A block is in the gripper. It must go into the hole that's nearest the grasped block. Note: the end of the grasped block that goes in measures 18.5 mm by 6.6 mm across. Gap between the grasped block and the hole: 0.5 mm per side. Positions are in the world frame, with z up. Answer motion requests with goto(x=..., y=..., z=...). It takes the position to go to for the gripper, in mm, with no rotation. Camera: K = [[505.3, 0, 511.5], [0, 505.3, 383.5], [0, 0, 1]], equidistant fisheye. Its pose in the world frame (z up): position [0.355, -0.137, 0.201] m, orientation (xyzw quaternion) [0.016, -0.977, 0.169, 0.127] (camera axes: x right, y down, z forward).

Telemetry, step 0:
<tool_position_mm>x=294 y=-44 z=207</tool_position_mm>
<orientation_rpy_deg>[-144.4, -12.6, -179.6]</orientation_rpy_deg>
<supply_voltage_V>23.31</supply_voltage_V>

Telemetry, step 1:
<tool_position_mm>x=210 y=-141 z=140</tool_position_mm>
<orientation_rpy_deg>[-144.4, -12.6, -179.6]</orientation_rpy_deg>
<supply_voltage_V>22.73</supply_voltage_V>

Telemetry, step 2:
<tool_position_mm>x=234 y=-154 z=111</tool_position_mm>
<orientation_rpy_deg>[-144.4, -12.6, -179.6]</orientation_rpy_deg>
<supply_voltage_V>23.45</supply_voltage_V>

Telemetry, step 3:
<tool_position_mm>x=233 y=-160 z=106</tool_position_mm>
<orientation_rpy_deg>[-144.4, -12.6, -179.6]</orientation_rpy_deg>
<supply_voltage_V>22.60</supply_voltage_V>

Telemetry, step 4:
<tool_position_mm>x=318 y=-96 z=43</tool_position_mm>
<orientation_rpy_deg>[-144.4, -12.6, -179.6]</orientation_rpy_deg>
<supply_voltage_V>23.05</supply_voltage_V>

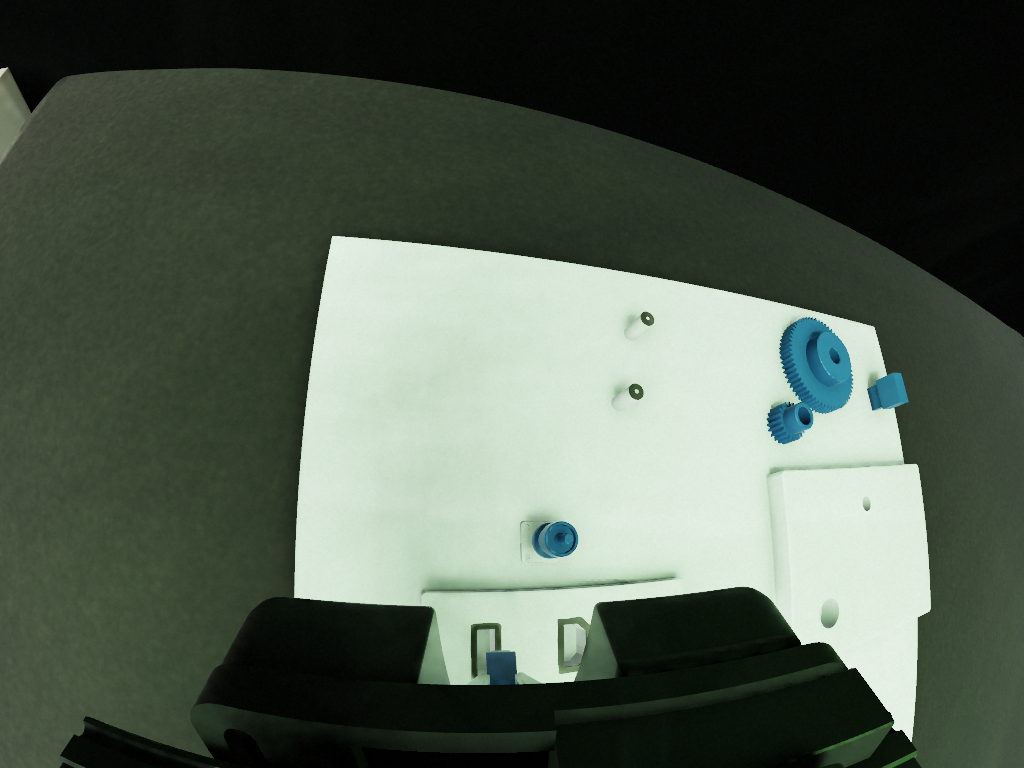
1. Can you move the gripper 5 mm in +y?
goto(x=318, y=-91, z=43)

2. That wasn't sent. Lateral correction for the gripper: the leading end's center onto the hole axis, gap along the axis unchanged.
goto(x=318, y=-100, z=43)

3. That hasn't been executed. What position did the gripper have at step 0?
x=294 y=-44 z=207
